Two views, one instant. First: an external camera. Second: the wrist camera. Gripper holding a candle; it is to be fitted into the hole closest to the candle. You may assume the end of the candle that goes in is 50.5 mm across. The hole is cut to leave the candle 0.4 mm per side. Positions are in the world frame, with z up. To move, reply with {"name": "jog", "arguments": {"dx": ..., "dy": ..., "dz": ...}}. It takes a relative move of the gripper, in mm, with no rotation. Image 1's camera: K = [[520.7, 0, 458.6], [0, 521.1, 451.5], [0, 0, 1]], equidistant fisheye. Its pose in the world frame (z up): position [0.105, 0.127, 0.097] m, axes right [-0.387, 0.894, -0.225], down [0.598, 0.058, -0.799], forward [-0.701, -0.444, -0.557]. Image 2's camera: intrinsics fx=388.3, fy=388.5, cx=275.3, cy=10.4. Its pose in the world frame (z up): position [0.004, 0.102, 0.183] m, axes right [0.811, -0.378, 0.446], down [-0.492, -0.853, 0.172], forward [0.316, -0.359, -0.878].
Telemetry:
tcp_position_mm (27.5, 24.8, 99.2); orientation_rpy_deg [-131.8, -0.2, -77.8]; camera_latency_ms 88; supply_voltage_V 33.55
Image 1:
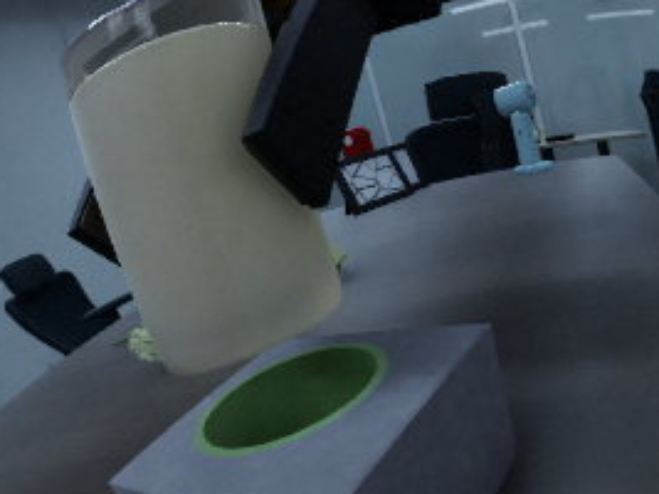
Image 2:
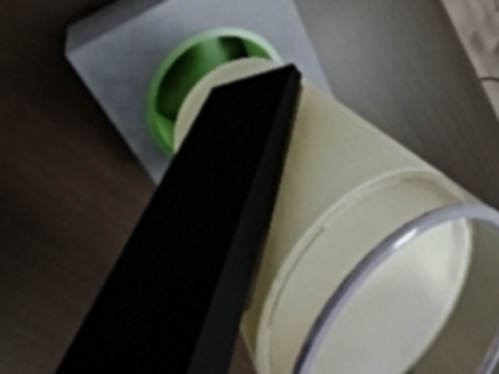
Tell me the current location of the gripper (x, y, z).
(27.5, 24.8, 99.2)

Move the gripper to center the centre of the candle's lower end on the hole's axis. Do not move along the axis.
{"name": "jog", "arguments": {"dx": -0.5, "dy": 2.3, "dz": 0.0}}

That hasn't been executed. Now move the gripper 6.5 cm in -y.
{"name": "jog", "arguments": {"dx": 0.0, "dy": -65.0, "dz": 0.0}}
